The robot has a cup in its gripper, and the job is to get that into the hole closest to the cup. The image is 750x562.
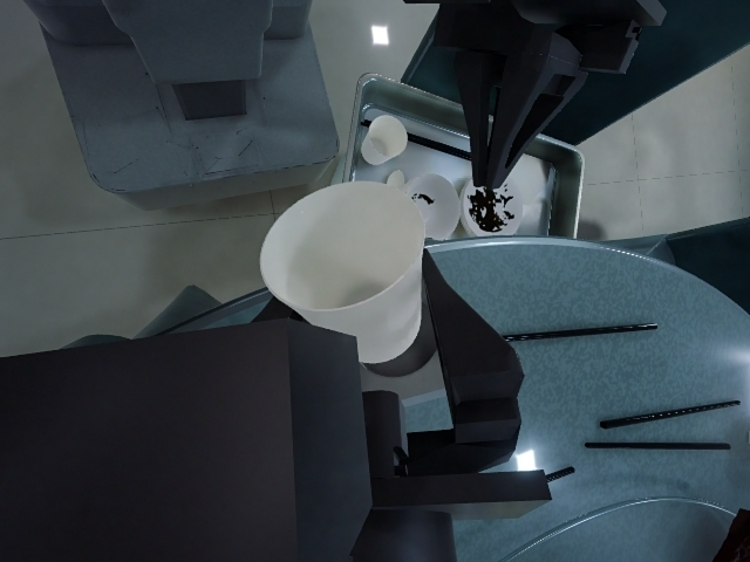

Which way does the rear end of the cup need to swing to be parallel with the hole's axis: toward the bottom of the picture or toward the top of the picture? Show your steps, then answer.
Leading end at (376, 322)
50 mm back along its center line: (353, 269)
If it were straight, that would be at (352, 287)
The difference has a component of 18.3 px toward the top of the picture
At about 2.05 px/mm, that's 18.3 / 2.05 = 8.9 mm
Its rear end leans asin(8.9 / 50) = 10° that way, so its leading end points toward the bottom of the picture
So: down
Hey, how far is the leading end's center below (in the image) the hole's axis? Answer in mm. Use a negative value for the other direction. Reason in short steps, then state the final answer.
Leading end at (376, 322), hole at (393, 329)
Gap along the axis ≈ 27.9 mm
Pushed straight in, it lands at (385, 335)
Its miss has a component of 5.5 px toward the bottom of the picture
Scale that way ≈ 1.53 px/mm
Offset = 5.5 / 1.53 = 3.6 mm
So: 3.6
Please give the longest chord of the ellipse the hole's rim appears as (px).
93 px
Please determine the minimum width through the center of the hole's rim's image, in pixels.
88 px
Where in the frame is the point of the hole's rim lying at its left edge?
(349, 332)
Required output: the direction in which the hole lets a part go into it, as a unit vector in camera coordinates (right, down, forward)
[0.21, 0.41, 0.89]
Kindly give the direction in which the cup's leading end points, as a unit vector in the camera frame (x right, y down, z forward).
[0.21, 0.57, 0.80]
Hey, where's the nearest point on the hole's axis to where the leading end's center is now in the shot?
(385, 315)
